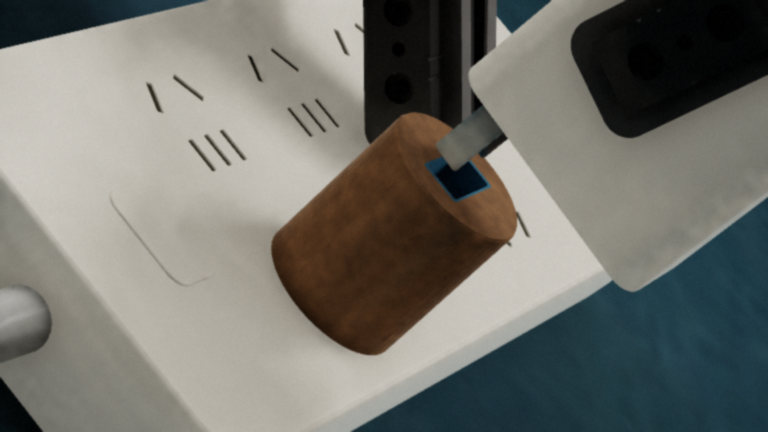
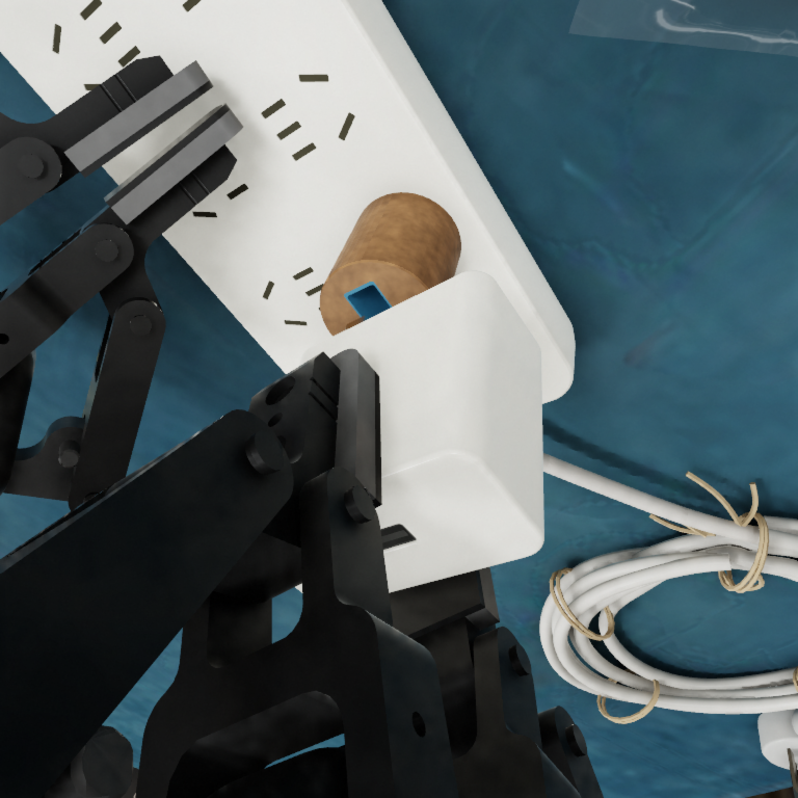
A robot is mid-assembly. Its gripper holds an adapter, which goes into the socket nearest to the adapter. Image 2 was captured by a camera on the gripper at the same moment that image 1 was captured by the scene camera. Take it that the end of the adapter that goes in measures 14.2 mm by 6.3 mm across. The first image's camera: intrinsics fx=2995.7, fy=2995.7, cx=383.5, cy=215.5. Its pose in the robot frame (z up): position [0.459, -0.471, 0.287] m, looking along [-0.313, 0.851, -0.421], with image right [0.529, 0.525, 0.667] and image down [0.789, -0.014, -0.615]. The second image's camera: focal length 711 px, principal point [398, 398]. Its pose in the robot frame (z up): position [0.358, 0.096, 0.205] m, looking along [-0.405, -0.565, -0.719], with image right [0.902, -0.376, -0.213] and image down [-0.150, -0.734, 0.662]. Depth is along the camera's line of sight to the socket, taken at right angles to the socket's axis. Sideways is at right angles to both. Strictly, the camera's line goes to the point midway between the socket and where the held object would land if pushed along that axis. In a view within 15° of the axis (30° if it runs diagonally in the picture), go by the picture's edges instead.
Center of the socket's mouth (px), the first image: [458, 175]
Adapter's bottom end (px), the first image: [459, 151]
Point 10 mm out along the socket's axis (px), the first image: [494, 142]
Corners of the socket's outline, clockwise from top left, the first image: [427, 164], [460, 151], [488, 185], [455, 199]
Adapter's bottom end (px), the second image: [372, 339]
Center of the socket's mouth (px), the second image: [378, 315]
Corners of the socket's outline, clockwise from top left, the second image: [346, 296], [373, 284], [409, 333], [383, 344]
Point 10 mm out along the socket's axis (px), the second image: [368, 339]
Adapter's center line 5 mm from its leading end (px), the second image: [369, 351]
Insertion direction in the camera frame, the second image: [0.21, -0.66, 0.72]
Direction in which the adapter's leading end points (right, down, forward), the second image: [0.14, -0.68, 0.72]
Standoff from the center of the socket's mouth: 4.6 mm
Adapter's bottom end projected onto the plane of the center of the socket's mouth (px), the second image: [377, 328]
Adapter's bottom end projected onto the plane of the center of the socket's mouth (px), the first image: [442, 167]
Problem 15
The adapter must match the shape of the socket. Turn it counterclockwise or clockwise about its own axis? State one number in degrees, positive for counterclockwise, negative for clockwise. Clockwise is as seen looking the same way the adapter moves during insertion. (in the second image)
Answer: -0.4
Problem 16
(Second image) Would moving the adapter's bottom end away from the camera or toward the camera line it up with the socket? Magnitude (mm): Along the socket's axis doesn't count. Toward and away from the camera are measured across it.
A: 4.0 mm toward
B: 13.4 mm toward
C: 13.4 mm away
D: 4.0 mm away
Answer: A
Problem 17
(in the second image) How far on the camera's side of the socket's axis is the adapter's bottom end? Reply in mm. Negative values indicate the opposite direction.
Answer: -4.0
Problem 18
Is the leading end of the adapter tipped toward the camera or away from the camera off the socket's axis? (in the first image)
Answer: Away
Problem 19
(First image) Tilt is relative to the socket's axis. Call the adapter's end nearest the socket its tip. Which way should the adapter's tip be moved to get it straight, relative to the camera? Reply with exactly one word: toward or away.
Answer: toward
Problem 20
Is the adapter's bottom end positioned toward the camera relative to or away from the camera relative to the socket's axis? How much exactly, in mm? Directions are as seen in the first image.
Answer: Toward, 2.7 mm
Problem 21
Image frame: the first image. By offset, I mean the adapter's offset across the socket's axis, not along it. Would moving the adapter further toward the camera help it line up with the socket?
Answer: No
